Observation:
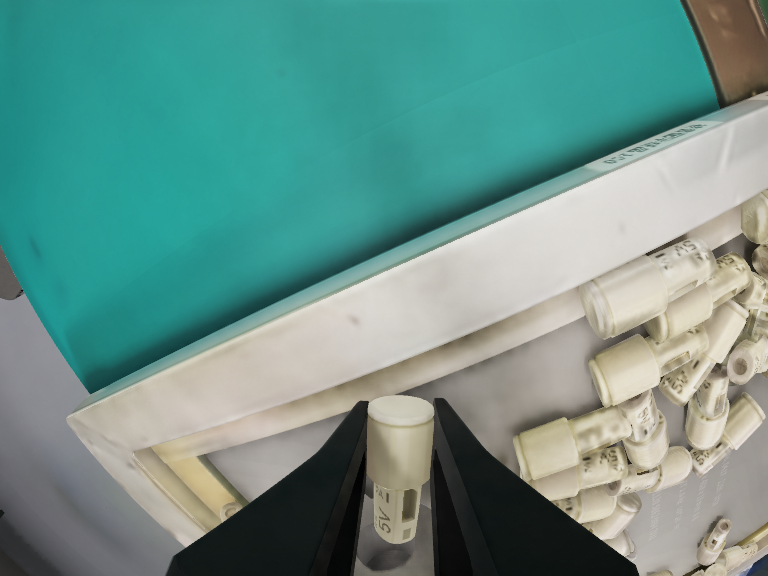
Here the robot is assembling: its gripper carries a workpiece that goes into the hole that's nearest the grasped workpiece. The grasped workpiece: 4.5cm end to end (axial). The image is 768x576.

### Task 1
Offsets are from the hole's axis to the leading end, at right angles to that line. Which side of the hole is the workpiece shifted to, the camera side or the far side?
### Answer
The camera side, 5.1 mm.
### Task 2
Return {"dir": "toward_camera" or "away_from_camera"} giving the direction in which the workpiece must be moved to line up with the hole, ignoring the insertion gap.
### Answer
{"dir": "away_from_camera"}
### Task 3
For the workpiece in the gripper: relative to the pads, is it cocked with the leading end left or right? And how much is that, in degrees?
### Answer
right, 0.1°
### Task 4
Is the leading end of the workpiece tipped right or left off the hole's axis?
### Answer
left
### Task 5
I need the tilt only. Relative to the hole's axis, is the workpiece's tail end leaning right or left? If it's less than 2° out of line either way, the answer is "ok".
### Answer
right
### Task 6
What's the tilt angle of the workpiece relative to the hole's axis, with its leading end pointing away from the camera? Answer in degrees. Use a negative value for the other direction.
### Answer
-15.3
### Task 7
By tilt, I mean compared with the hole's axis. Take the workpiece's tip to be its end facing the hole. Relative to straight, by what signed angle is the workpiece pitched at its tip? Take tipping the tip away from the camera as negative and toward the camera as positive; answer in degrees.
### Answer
+15.3°
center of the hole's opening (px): (382, 544)
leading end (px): (394, 530)
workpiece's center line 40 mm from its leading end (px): (400, 420)
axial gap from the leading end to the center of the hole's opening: 14.7 mm
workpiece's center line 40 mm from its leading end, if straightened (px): (375, 445)
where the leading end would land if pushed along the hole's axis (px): (399, 552)
